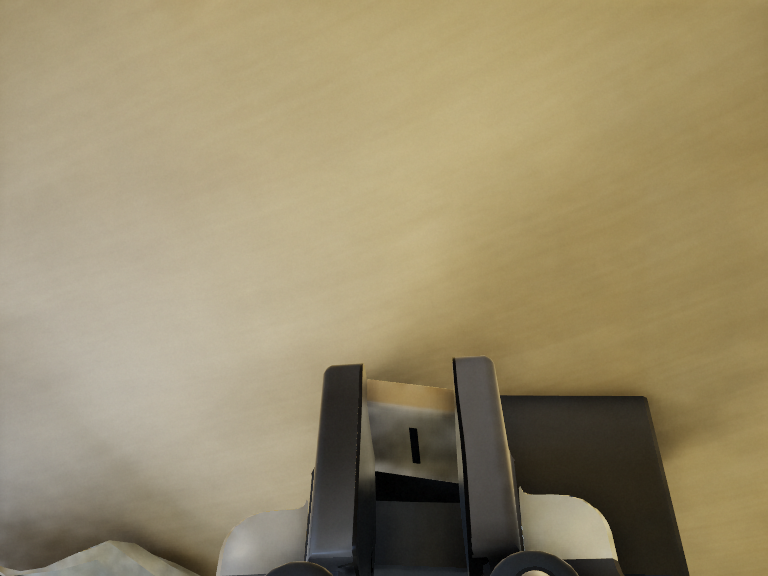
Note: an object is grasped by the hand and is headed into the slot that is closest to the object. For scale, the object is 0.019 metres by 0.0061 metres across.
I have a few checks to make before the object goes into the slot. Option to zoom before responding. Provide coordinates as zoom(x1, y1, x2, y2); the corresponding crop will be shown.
zoom(320, 330, 540, 550)
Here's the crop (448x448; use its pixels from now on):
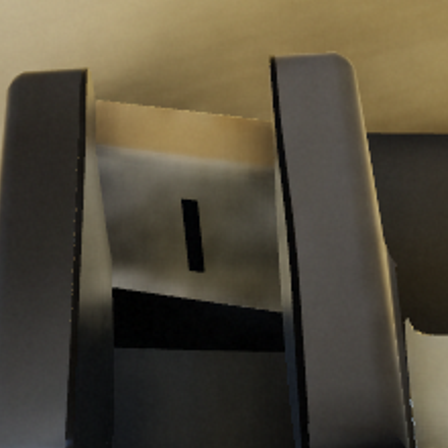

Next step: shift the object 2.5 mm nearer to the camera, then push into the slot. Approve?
Not yet. Tilt the object's back end 4° further from the camera, pivoting on its leading end. Twist it 8° anticlockwise, as seen from its back end. Then make that move, and guide it straight in.

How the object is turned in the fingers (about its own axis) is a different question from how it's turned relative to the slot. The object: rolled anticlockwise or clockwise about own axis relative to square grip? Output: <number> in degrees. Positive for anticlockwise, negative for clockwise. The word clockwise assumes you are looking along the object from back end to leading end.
-14

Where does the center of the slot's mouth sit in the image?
[208, 313]

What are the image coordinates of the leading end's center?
[207, 277]

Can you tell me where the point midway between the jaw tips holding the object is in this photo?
[187, 141]

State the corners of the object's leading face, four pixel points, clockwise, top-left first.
[114, 236], [316, 265], [306, 319], [97, 288]

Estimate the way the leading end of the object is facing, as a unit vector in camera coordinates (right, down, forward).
[0.09, 0.77, 0.63]

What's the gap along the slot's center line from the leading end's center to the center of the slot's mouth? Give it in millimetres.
2.1 mm

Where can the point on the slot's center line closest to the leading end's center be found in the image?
[207, 298]

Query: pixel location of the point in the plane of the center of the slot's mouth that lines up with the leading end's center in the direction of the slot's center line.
[208, 292]

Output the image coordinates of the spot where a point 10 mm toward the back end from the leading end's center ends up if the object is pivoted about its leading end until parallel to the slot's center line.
[199, 199]

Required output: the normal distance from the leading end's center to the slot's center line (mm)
2.5 mm
